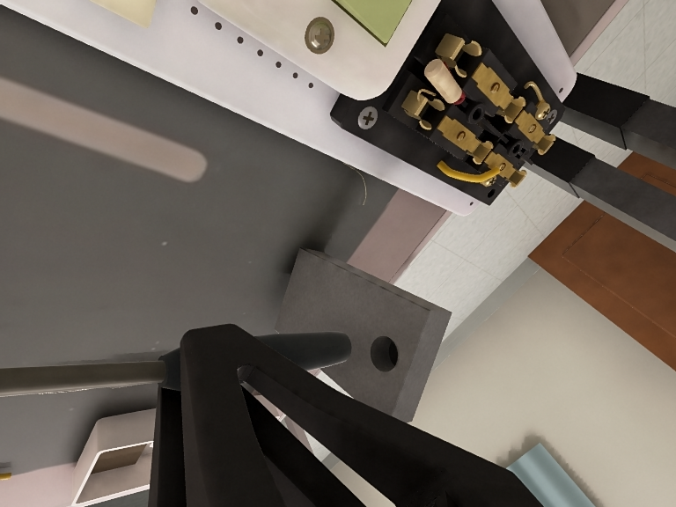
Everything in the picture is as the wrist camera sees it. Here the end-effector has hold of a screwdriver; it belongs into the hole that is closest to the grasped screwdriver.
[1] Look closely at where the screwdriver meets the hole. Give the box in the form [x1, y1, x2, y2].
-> [260, 220, 460, 420]
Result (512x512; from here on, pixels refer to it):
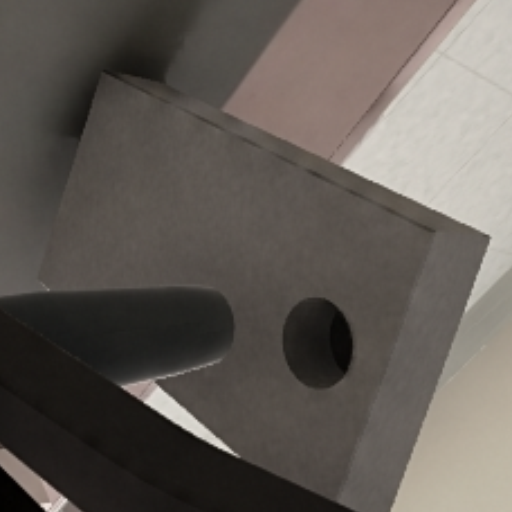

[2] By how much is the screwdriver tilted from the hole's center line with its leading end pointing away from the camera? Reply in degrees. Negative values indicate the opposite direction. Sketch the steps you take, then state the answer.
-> If it were straight, the screwdriver would be seen about 44° from end-on
It's seen about 41° from end-on
Its tail end leans 44 - 41 = 3° closer to the camera, so its leading end points farther from the camera
Answer: 3

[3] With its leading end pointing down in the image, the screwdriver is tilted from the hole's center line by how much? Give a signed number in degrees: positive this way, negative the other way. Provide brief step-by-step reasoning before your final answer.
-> Leading end at (214, 324)
20 mm back along its center line: (112, 336)
If it were straight, that would be at (105, 327)
The difference has a component of 9.1 px down in the image
At about 8.17 px/mm, that's 9.1 / 8.17 = 1.1 mm
Its tail end leans asin(1.1 / 20) = 3° that way, so its leading end points up in the image
Answer: -3

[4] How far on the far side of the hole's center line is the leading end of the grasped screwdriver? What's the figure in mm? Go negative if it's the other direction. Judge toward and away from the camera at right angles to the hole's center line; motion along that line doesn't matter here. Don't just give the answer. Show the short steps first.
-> Leading end at (214, 324), hole at (316, 342)
Gap along the axis ≈ 20.8 mm
Pushed straight in, it lands at (305, 321)
Its miss has a component of 9.6 px farther from the camera
Scale that way ≈ 4.99 px/mm
Offset = 9.6 / 4.99 = 1.9 mm
Answer: 1.9
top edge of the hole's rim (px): (312, 296)
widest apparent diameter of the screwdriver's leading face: 70 px
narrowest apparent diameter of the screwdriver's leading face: 51 px
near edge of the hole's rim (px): (352, 341)
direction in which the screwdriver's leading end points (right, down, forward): [0.66, 0.12, 0.74]
